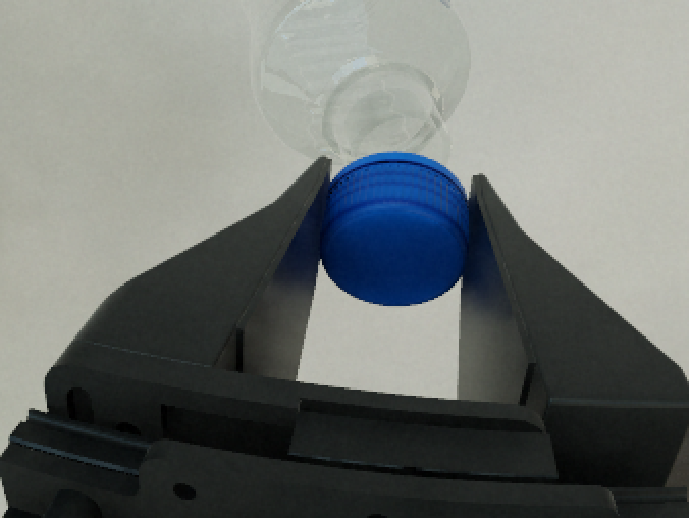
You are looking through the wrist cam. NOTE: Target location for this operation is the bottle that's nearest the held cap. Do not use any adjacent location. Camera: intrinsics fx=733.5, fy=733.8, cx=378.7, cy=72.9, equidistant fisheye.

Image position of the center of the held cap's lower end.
(396, 208)
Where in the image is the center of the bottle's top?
(399, 156)
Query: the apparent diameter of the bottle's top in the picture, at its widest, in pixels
110 px
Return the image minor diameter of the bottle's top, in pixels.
82 px
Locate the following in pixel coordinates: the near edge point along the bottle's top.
(383, 115)
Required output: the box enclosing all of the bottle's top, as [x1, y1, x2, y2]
[346, 110, 451, 197]
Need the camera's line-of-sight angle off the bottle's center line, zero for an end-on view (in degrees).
41 degrees
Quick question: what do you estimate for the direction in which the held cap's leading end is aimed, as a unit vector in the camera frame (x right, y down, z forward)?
[0.06, -0.52, 0.85]
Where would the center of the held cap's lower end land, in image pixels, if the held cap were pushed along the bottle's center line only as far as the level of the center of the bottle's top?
(377, 158)
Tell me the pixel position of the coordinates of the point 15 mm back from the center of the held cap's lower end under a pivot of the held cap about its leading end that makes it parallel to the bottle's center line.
(415, 255)
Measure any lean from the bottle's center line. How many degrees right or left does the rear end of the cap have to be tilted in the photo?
16° right.
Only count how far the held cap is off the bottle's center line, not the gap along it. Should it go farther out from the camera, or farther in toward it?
Farther out from the camera, 2 mm.
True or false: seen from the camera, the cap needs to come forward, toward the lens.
False
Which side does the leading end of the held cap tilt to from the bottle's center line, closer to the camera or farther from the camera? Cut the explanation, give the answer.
Farther
